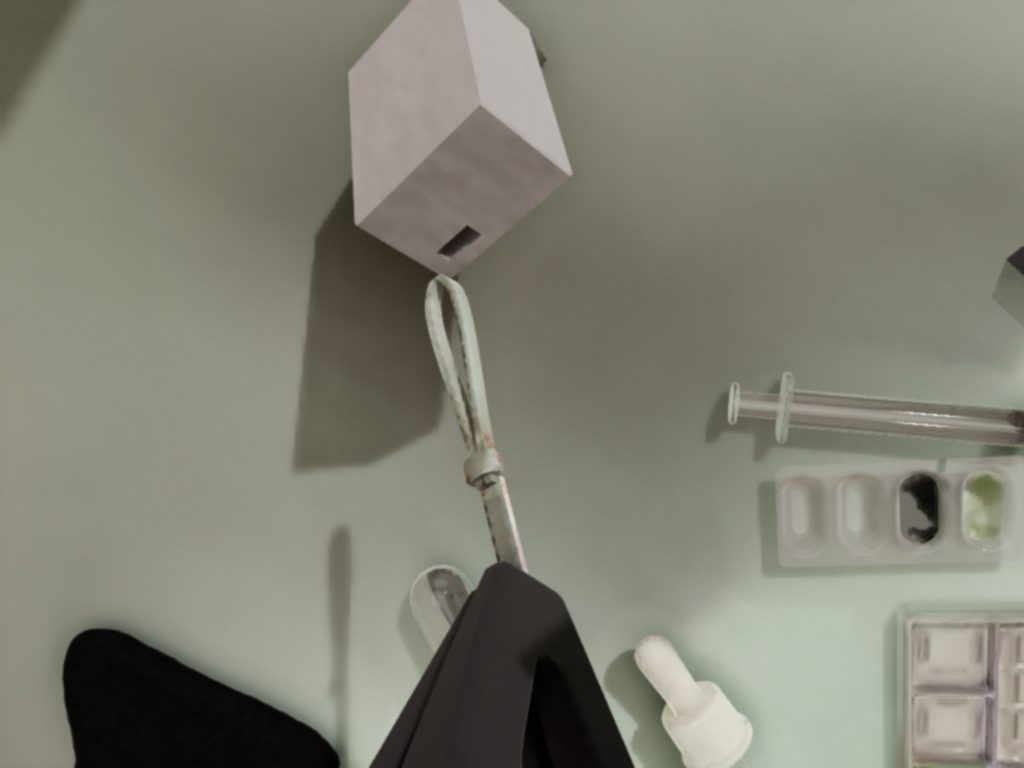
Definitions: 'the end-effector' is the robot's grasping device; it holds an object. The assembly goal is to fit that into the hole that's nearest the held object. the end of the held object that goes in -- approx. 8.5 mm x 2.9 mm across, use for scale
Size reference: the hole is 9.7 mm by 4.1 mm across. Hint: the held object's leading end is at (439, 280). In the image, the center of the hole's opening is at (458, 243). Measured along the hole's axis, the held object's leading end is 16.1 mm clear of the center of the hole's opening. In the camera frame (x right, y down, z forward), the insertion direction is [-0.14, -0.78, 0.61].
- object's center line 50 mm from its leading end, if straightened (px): (469, 506)
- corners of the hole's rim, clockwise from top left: (436, 252), (467, 225), (481, 234), (450, 261)
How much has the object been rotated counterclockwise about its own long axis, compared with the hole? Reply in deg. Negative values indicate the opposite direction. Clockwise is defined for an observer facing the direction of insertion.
-1
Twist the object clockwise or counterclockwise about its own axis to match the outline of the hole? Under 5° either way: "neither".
neither
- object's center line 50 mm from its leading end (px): (498, 519)
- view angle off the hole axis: 42°
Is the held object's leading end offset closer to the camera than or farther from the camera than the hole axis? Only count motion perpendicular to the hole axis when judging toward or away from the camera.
closer
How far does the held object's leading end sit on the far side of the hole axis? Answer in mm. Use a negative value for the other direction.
-6.0
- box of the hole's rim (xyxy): [436, 225, 481, 261]
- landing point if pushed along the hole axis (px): (432, 225)
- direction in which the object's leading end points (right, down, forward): [-0.23, -0.84, 0.49]
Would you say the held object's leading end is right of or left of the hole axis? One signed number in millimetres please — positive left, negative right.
4.8
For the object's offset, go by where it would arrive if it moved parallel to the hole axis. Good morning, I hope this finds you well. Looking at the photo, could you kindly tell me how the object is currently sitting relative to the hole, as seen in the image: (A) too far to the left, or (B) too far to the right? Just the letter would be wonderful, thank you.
A
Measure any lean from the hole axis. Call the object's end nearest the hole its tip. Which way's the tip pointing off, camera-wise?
Toward the camera.
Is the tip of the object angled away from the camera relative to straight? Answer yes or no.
no
